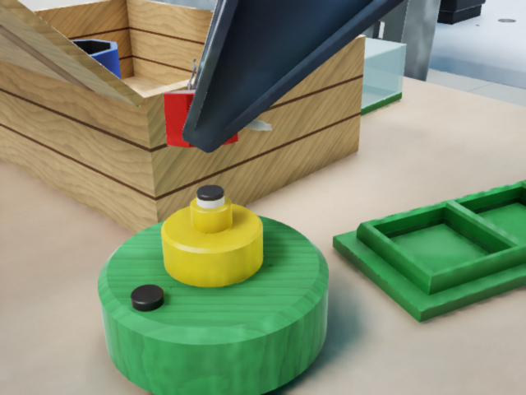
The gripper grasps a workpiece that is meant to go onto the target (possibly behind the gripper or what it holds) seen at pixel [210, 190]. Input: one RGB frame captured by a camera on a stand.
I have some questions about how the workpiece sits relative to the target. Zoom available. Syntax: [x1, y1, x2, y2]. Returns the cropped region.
[160, 110, 270, 220]
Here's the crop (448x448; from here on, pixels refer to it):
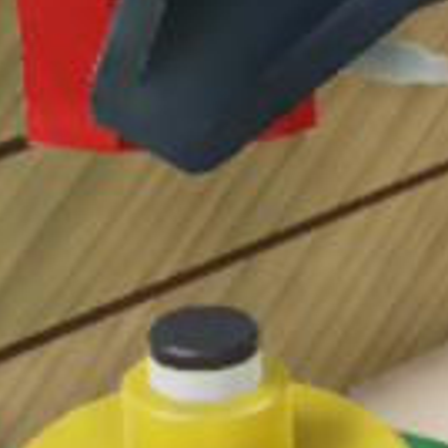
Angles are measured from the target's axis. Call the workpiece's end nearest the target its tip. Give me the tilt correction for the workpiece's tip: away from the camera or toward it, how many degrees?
Away from the camera, 13.8°
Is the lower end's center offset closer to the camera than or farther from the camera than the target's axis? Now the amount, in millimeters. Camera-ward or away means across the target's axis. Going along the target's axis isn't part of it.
Farther, 6.4 mm
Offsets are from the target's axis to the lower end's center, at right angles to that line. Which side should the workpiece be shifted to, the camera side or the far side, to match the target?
The camera side, 6.4 mm.
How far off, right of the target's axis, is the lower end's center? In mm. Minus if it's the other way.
-1.6
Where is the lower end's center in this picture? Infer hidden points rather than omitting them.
(169, 134)
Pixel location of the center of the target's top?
(202, 327)
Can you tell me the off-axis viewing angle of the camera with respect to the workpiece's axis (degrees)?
82.5°
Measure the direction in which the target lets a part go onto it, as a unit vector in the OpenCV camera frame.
[0.01, 0.89, 0.45]
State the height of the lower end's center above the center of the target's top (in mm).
12.1 mm
